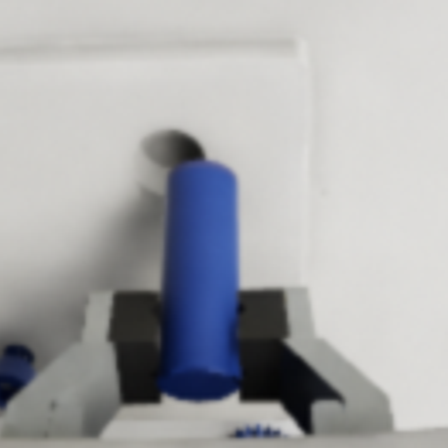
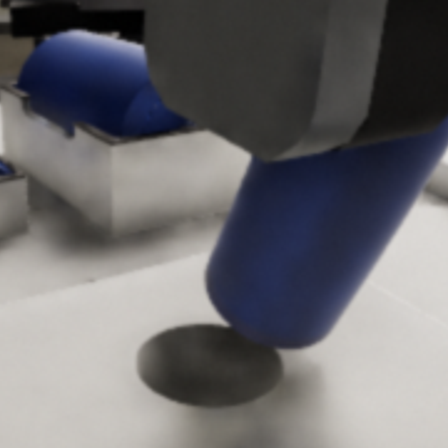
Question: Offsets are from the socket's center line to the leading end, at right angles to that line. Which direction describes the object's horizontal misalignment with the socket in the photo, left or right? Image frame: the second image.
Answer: Right

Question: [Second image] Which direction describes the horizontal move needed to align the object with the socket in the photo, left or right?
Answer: Left

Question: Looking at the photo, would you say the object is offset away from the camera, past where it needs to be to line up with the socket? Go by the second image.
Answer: Yes

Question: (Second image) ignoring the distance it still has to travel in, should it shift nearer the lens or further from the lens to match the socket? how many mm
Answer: nearer the lens, 4 mm

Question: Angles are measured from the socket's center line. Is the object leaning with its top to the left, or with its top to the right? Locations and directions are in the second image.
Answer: Top to the right

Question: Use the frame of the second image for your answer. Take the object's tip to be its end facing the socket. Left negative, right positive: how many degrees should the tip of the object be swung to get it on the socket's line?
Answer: 15°

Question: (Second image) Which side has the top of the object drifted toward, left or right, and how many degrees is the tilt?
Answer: Right, 15°

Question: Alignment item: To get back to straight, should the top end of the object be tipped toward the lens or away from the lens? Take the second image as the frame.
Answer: The top end should be tipped 20° away from the lens.
